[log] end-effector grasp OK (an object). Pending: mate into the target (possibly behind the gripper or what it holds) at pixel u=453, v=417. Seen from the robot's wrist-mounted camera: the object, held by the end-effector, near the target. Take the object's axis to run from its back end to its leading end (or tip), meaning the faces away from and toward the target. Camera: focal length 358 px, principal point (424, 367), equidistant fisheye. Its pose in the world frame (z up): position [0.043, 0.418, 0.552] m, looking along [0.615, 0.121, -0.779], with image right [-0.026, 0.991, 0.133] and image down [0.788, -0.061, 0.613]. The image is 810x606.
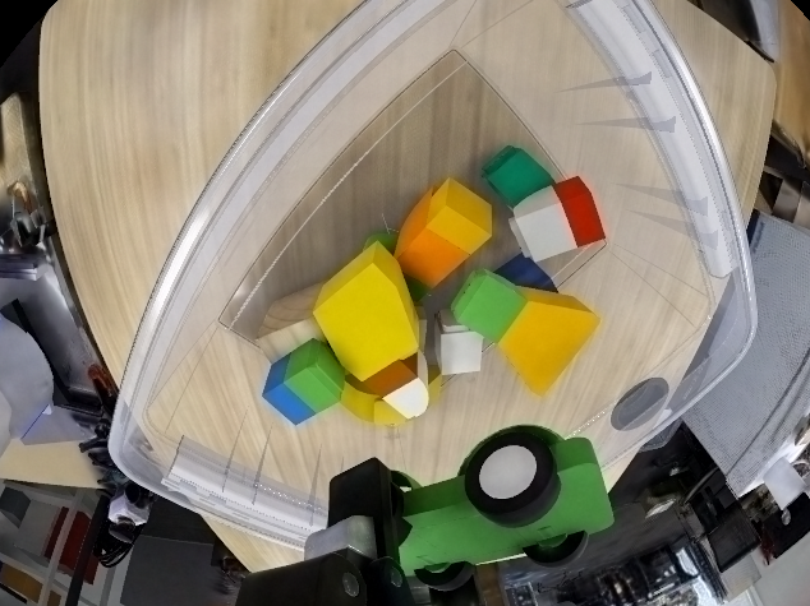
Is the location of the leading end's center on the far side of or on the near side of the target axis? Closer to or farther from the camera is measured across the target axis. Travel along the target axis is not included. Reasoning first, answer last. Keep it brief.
Leading end at (469, 485), target at (453, 417)
Gap along the axis ≈ 27.1 mm
Pushed straight in, it lands at (455, 433)
Its miss has a component of 15.5 px to the far side
Scale that way ≈ 1.57 px/mm
Offset = 15.5 / 1.57 = 9.9 mm
Final answer: Far side

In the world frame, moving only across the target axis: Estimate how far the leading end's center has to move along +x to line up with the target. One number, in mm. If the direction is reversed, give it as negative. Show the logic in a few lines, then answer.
Move right ≈ 0.9 mm, along [-0.26, 0.97, 0.00]
Move to the far side ≈ -9.9 mm, along [0.97, 0.26, 0.00]
x: 0.9 × -0.26 + -9.9 × 0.97 = -9.8 mm
Final answer: -9.8

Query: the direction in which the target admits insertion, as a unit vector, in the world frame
[0.00, 0.00, -1.00]

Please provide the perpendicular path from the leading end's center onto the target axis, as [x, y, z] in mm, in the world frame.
[-9.8, -1.7, 0.0]
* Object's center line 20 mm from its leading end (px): (472, 533)
